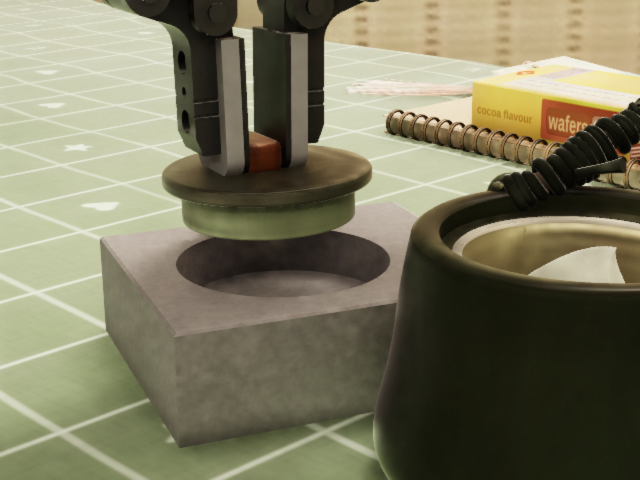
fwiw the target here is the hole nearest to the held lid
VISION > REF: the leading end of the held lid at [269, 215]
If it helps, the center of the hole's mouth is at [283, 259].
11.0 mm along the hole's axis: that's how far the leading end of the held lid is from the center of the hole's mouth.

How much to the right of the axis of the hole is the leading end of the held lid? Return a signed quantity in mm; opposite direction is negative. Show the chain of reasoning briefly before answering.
Leading end at [269, 215], hole at [283, 259]
Gap along the axis ≈ 11.0 mm
Pushed straight in, it lands at [269, 252]
Its miss has a component of 13.3 px left
Scale that way ≈ 3.51 px/mm
Offset = 13.3 / 3.51 = 3.8 mm
Answer: -3.8
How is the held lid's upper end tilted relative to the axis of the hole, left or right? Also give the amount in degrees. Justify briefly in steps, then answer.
Leading end at [269, 215]
20 mm back along its center line: [266, 147]
If it were straight, that would be at [267, 147]
The difference has a component of 1.4 px left
At about 3.58 px/mm, that's 1.4 / 3.58 = 0.4 mm
Its upper end leans asin(0.4 / 20) = 1° that way, so its leading end points right
Answer: Left, 1 degree
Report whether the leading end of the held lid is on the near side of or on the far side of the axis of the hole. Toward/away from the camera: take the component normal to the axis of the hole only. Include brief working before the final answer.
Leading end at [269, 215], hole at [283, 259]
Gap along the axis ≈ 11.0 mm
Pushed straight in, it lands at [269, 252]
Its miss has a component of 7.7 px to the far side
Scale that way ≈ 1.12 px/mm
Offset = 7.7 / 1.12 = 6.9 mm
Answer: Far side
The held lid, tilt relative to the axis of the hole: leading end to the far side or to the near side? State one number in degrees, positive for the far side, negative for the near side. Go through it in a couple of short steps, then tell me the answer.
If it were straight, the held lid would be seen about 73° from end-on
It's seen about 74° from end-on
Its upper end leans 74 - 73 = 1° to the far side, so its leading end points to the near side
Answer: -1
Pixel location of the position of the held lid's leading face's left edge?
[182, 219]
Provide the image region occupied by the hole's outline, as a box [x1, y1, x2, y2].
[176, 227, 389, 297]
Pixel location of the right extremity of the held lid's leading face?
[355, 212]
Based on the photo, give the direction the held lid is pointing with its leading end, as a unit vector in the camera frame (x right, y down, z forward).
[0.03, 0.96, 0.29]
